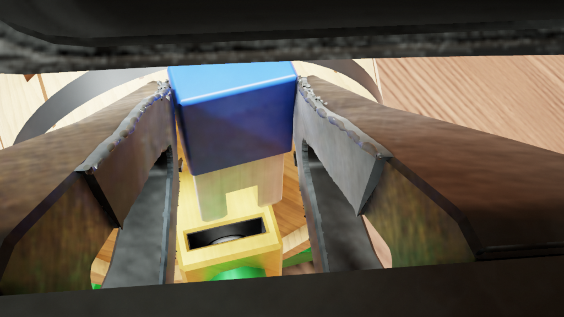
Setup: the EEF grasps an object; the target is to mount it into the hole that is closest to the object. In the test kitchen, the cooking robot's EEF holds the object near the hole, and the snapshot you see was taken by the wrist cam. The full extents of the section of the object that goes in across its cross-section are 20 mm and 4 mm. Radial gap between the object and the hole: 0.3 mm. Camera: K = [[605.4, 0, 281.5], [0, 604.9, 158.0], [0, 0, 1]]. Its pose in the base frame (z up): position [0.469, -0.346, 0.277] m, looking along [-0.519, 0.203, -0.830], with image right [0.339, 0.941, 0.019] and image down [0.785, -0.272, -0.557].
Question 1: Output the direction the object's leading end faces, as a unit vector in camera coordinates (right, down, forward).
[-0.03, 0.56, 0.83]
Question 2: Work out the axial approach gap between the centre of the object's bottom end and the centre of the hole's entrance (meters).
0.015
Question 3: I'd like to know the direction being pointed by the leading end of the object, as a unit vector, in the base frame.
[0.00, -0.01, -1.00]
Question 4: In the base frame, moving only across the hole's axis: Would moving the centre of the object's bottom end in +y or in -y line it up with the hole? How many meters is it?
0.004 m -y
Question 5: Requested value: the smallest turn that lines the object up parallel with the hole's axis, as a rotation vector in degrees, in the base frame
[0, 0, 0]
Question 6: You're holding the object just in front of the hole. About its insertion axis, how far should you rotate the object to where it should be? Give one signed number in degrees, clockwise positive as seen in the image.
+3°
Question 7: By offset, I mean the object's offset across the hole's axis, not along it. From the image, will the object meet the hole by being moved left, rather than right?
Yes
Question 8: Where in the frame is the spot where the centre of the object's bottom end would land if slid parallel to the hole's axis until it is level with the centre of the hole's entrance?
(243, 237)
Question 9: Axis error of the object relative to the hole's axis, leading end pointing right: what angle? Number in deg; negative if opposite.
0
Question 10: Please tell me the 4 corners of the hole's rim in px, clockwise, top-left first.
(185, 231), (262, 214), (267, 231), (188, 250)
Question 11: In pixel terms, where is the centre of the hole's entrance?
(226, 231)
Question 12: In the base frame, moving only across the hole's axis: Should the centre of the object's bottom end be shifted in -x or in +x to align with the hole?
-x
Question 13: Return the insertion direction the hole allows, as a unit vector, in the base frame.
[0.00, 0.00, -1.00]
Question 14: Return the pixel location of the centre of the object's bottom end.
(240, 209)
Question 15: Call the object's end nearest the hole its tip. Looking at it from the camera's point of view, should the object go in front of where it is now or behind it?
behind
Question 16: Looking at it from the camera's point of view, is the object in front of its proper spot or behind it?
front
